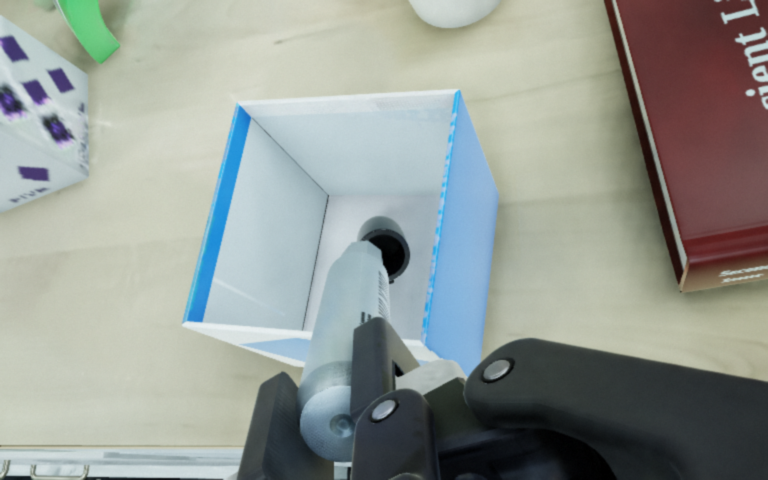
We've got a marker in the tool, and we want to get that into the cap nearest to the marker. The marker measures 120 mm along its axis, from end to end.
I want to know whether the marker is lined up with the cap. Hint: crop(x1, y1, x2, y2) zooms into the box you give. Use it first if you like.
crop(300, 190, 430, 320)
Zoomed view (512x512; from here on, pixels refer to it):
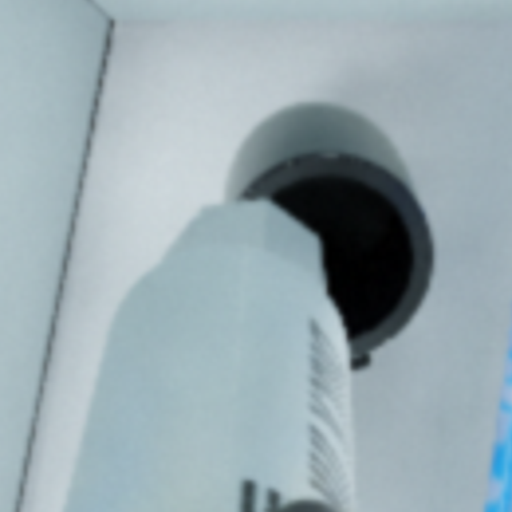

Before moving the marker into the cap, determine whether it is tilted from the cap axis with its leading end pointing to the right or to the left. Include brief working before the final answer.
Leading end at x=245, y=278
50 mm back along its center line: x=225, y=464
If it were straight, that would be at x=246, y=440
The difference has a component of 21.1 px to the left
At about 13.0 px/mm, that's 21.1 / 13.0 = 1.6 mm
Its rear end leans asin(1.6 / 50) = 2° that way, so its leading end points to the right
So: Right

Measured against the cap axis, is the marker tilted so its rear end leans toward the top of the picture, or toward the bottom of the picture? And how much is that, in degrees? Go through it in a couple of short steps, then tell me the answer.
Leading end at x=245, y=278
50 mm back along its center line: x=225, y=464
If it were straight, that would be at x=246, y=440
The difference has a component of 24.1 px toward the bottom of the picture
At about 12.39 px/mm, that's 24.1 / 12.39 = 1.9 mm
Its rear end leans asin(1.9 / 50) = 2° that way, so its leading end points toward the top of the picture
So: Down, 2°

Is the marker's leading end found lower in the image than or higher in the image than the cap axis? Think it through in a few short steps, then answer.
Leading end at x=245, y=278, cap at x=327, y=259
Gap along the axis ≈ 17.0 mm
Pushed straight in, it lands at x=244, y=237
Its miss has a component of 23.0 px toward the top of the picture
Scale that way ≈ 9.46 px/mm
Offset = 23.0 / 9.46 = 2.4 mm
So: Higher

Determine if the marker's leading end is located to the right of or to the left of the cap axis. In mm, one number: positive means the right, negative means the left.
-8.5

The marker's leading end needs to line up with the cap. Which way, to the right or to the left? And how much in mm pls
Right, 8.5 mm

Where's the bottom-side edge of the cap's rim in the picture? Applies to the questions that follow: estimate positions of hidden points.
x=327, y=343

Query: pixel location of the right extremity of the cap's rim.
x=414, y=258

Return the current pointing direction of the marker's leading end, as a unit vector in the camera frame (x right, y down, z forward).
[0.00, -0.26, 0.97]

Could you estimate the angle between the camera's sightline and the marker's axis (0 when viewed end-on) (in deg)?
17°

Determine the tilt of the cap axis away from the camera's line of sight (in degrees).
14°

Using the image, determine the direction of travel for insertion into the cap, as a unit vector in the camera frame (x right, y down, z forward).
[-0.04, -0.22, 0.98]

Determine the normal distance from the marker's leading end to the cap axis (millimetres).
8.8 mm

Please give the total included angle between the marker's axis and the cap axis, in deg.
3°
